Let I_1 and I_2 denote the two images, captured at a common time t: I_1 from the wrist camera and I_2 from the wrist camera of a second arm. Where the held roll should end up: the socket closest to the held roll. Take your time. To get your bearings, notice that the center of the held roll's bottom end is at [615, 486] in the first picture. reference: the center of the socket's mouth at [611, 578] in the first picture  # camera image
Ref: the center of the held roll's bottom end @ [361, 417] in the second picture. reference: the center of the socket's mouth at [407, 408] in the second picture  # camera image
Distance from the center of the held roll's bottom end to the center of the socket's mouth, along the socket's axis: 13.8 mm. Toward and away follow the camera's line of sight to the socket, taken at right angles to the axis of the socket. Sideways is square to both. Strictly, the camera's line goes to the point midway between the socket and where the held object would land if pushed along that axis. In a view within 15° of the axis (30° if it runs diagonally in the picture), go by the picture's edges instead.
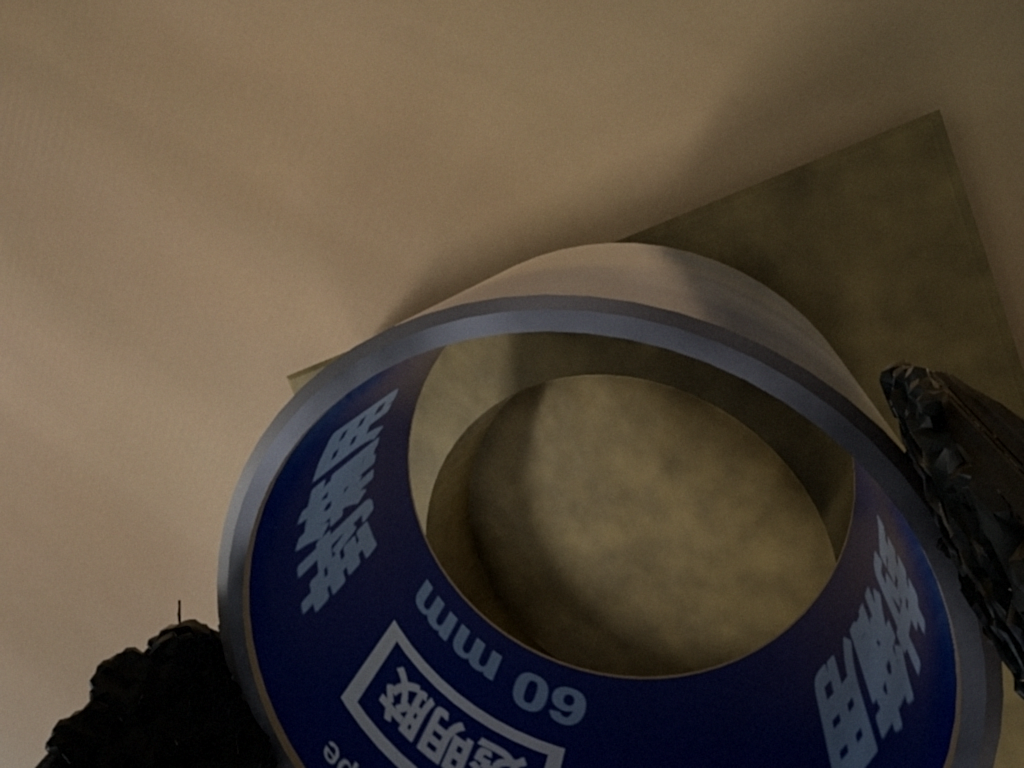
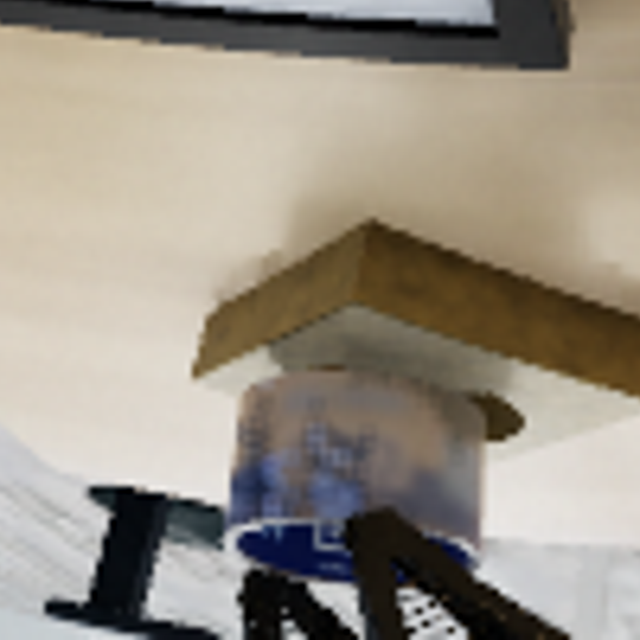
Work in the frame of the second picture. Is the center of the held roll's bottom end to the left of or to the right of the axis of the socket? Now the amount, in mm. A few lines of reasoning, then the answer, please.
Leading end at [361, 417], socket at [407, 408]
Gap along the axis ≈ 13.8 mm
Pushed straight in, it lands at [368, 381]
Its miss has a component of 42.5 px to the left
Scale that way ≈ 2.88 px/mm
Offset = 42.5 / 2.88 = 14.8 mm
Answer: 14.8 mm left
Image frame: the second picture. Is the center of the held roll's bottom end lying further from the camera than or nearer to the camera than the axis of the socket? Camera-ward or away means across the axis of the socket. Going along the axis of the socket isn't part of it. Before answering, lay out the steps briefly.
The second picture: leading end at [361, 417], socket at [407, 408]
The first picture: leading end at [615, 486], socket at [611, 578]
Let g be the gap along the axis, d the offset away from the second picture's camera, and s the offset to the right in the second picture
s ≈ -14.8 mm
In the second picture it looks 6.3 mm out along the axis: 0.95 g + 0.31 d = 6.3
In the first picture it looks -14.1 mm out along the axis: 0.53 g + 0.8 d + 0.28 s = -14.1
Solving: g = 13.6 mm, d = -21.5 mm
Answer: Nearer
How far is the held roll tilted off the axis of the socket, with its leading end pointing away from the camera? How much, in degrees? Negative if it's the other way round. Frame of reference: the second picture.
5
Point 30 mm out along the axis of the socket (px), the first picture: [564, 664]
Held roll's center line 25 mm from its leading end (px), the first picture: [596, 555]
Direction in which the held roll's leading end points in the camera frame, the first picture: [0.24, -0.27, 0.93]
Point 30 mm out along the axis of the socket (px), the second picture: [392, 482]
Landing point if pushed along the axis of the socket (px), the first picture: [633, 459]
